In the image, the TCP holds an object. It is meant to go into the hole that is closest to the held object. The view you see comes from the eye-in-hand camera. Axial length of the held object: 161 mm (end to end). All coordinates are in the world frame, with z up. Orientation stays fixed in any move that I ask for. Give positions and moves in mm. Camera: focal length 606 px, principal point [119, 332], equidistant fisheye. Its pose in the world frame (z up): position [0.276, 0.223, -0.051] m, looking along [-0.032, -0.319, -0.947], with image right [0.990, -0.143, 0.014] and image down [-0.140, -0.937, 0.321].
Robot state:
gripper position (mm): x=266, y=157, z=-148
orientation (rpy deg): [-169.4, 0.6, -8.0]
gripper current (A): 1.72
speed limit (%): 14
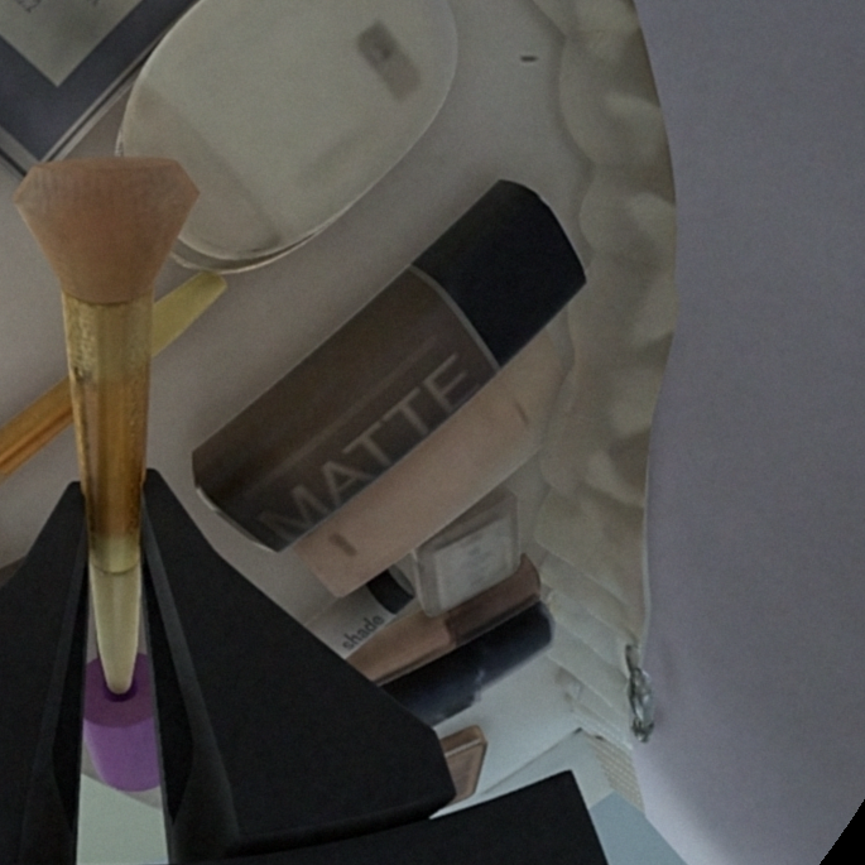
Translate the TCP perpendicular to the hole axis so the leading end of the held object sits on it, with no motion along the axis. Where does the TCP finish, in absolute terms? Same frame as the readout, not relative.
x=266, y=157, z=-148

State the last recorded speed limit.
14%
